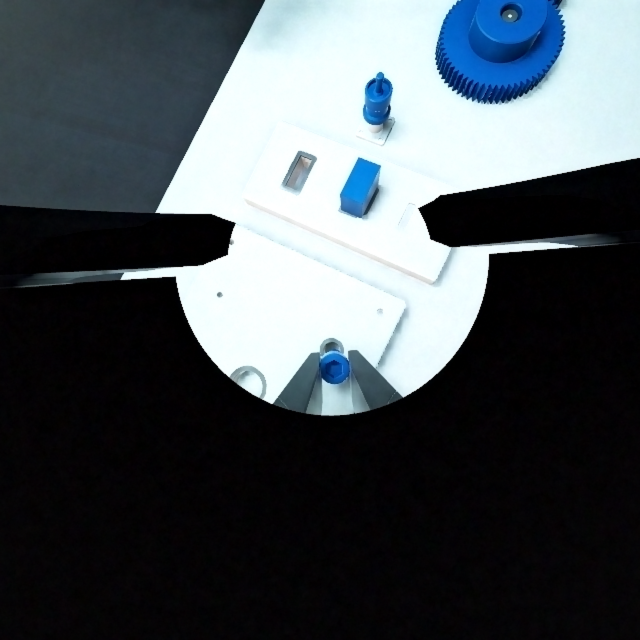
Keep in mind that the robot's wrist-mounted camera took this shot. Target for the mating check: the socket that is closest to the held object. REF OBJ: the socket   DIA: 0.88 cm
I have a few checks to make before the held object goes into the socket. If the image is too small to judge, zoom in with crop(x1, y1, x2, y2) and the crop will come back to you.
crop(290, 310, 390, 410)
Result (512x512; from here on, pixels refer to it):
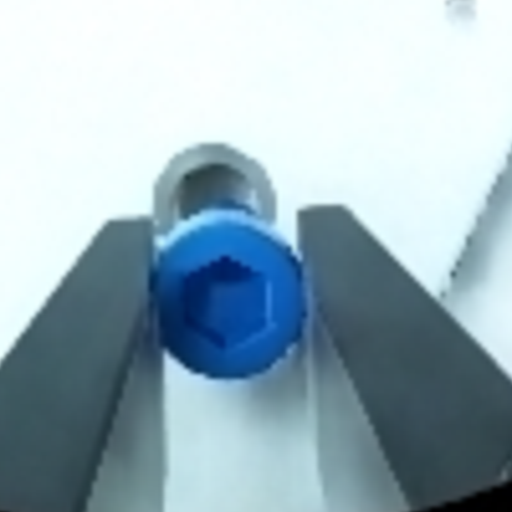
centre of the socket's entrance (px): (213, 206)
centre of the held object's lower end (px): (227, 242)
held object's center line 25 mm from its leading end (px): (226, 288)
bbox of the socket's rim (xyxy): [171, 163, 257, 249]
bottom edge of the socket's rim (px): (214, 250)
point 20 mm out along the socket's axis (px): (196, 209)
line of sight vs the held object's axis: 9°
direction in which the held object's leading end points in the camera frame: [0.05, -0.02, 1.00]
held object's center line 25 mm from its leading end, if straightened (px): (208, 253)
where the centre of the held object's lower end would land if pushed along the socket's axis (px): (229, 241)
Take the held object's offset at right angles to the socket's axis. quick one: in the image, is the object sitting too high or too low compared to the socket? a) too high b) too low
b
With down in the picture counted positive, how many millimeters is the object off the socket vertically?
4 mm
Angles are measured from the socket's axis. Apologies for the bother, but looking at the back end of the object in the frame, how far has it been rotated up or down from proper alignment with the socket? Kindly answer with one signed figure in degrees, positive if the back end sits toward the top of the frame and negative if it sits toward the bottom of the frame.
-7°
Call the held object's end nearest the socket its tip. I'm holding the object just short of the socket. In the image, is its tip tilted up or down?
Up
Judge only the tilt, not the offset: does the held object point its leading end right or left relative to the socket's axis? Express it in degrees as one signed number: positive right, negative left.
-3
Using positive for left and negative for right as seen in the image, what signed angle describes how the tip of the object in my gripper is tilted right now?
3°
